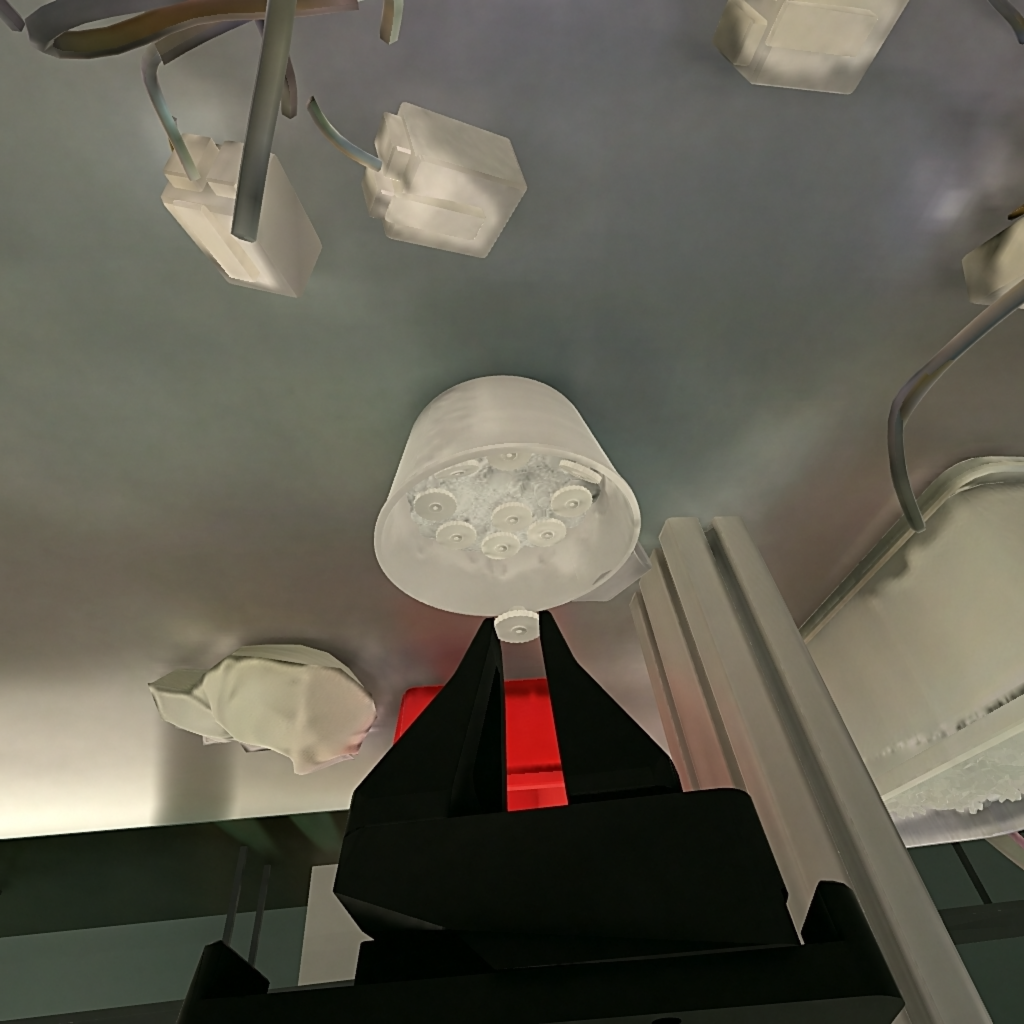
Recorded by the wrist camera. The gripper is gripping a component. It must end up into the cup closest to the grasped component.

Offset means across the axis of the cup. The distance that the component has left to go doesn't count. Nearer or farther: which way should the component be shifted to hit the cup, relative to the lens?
Farther

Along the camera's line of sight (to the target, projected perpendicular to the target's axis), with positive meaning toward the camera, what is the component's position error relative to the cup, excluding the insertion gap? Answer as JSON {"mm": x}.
{"mm": 3.6}
